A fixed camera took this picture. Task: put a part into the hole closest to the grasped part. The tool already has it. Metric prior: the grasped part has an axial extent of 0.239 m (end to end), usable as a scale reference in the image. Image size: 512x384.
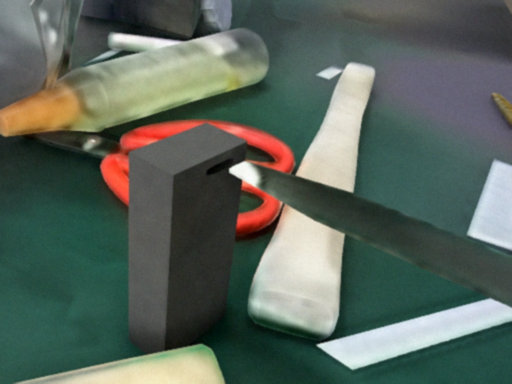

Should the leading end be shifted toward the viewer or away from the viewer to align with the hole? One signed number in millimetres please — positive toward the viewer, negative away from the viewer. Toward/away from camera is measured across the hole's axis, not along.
4
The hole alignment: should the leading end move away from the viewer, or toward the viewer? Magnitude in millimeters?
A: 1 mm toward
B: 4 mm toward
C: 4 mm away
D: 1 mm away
B
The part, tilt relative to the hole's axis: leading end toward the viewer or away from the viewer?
away
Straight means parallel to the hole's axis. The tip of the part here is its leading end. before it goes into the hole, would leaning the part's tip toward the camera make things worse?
no
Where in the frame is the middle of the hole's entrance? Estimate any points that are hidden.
(220,167)
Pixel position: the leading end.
(237,166)
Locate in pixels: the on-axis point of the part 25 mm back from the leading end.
(307,195)
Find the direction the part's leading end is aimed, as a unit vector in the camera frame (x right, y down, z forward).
[-0.79, -0.35, 0.50]
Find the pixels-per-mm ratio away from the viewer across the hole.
1.8
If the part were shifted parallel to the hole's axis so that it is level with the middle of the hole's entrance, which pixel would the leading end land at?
(230,163)
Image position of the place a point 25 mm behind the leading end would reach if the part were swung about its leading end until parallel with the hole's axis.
(306,199)
